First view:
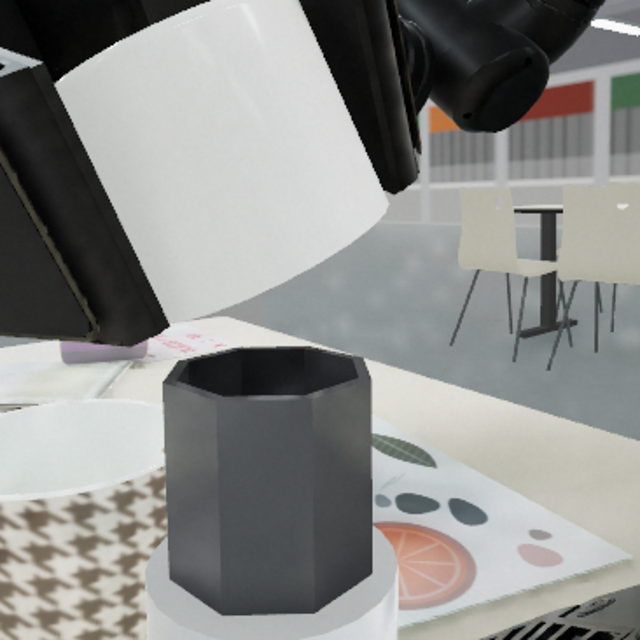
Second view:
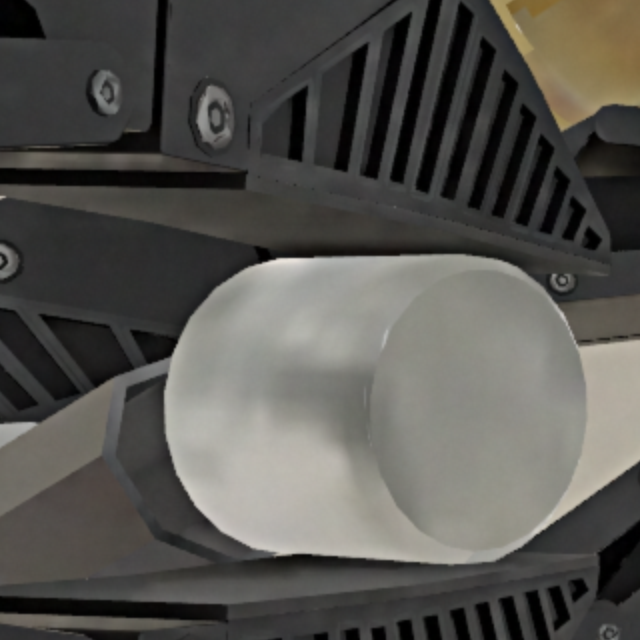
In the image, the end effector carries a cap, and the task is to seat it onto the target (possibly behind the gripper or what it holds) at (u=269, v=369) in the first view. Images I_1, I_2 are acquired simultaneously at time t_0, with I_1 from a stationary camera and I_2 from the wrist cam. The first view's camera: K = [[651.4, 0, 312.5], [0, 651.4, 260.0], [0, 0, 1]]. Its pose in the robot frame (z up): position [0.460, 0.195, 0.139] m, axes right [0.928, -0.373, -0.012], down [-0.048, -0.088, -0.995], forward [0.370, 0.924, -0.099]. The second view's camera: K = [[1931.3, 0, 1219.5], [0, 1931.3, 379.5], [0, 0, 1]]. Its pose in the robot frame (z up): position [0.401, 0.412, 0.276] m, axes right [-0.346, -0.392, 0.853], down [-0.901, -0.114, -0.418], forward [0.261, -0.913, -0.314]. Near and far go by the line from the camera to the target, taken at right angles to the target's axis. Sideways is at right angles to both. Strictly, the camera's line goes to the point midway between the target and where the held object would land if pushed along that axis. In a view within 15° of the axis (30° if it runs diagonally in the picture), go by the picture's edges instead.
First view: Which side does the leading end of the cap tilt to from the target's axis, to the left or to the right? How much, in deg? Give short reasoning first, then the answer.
Leading end at (269, 256)
20 mm back along its center line: (189, 96)
If it were straight, that would be at (265, 81)
The difference has a component of 76.0 px to the left
At about 8.99 px/mm, that's 76.0 / 8.99 = 8.5 mm
Its rear end leans asin(8.5 / 20) = 25° that way, so its leading end points to the right
Final answer: Right, 25°
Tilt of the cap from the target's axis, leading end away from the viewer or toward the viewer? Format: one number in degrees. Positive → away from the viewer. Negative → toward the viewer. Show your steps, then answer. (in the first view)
If it were straight, the cap would be seen about 85° from end-on
It's seen about 79° from end-on
Its rear end leans 85 - 79 = 6° toward the viewer, so its leading end points away from the viewer
Final answer: 6
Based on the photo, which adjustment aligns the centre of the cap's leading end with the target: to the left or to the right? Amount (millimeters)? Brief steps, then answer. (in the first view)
Leading end at (269, 256), target at (269, 369)
Gap along the axis ≈ 13.4 mm
Pushed straight on, it lands at (271, 368)
Its miss has a component of 2.1 px to the right
Scale that way ≈ 8.44 px/mm
Offset = 2.1 / 8.44 = 0.2 mm
Final answer: Left, 0.2 mm
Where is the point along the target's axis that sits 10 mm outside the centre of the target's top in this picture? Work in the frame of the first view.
(267, 285)
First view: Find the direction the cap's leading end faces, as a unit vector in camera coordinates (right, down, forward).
[0.43, 0.88, 0.22]
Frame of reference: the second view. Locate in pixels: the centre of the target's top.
(210, 461)
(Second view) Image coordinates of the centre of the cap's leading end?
(299, 405)
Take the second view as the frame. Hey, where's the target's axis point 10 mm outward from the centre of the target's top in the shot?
(277, 421)
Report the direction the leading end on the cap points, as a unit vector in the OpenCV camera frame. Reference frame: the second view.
[-0.90, -0.01, 0.43]
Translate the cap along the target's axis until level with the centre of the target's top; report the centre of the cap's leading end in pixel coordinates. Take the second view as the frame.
(209, 458)
